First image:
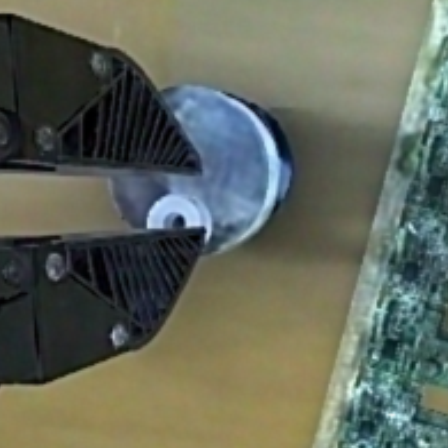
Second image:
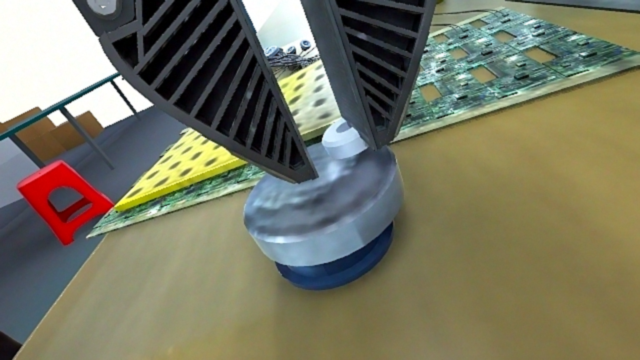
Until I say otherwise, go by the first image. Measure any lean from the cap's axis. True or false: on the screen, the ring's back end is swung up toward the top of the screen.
True
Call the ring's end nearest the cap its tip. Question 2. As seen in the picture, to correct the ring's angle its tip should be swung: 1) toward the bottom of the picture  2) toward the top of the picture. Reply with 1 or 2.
2
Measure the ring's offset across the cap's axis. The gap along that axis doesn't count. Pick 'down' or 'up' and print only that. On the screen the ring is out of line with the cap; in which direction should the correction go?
up
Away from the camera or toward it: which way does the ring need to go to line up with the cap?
away
